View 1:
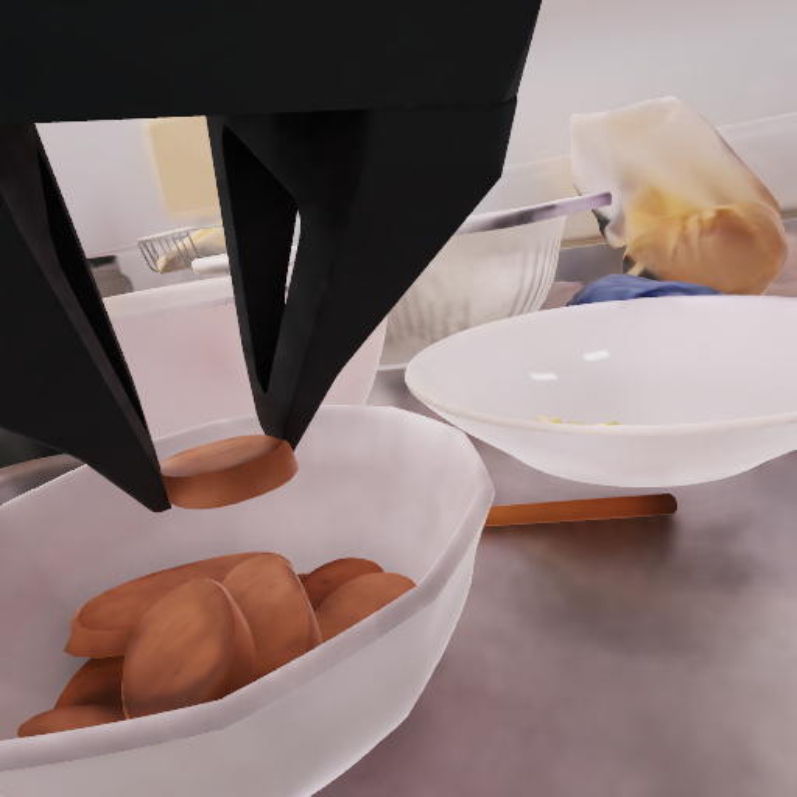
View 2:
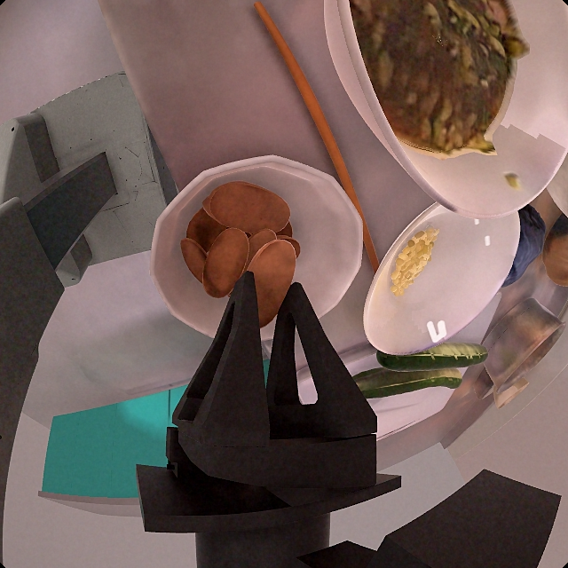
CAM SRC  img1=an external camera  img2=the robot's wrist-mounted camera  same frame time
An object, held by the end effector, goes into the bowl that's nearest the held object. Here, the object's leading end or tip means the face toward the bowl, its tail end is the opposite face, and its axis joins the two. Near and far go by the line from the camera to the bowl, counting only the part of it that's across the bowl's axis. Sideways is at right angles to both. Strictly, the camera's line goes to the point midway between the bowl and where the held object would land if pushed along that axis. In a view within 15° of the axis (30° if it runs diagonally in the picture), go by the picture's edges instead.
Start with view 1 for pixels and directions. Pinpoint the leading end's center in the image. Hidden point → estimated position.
(227, 479)
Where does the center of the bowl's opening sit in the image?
(215, 497)
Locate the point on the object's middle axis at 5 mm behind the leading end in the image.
(220, 455)
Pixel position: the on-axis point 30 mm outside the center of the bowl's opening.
(177, 362)
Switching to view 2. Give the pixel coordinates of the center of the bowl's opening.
(262, 269)
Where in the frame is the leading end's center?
(263, 286)
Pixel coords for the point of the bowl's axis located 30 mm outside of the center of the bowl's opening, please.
(273, 308)
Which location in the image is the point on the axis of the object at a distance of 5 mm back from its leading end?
(266, 291)
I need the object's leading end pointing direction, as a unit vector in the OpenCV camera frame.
[-0.31, -0.43, 0.85]
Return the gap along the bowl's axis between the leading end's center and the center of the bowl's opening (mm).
5.7 mm
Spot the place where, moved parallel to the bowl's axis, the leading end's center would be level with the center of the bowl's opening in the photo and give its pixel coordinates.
(261, 280)
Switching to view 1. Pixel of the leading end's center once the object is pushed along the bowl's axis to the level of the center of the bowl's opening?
(234, 504)
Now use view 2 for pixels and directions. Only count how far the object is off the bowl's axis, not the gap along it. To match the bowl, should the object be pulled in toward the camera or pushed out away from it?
Pulled in
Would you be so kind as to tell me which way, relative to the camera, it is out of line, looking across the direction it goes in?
Away from the camera
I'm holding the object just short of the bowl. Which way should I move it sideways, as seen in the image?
Right.
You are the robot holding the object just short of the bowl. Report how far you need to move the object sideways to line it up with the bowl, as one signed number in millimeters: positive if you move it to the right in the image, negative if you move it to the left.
+1.7 mm
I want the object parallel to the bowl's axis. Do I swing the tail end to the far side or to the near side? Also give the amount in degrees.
Far side, 10.2 deg
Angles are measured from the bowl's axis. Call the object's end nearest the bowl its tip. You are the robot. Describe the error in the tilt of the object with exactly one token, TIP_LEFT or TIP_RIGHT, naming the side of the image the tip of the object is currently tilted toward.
TIP_LEFT
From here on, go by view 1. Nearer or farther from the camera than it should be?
nearer
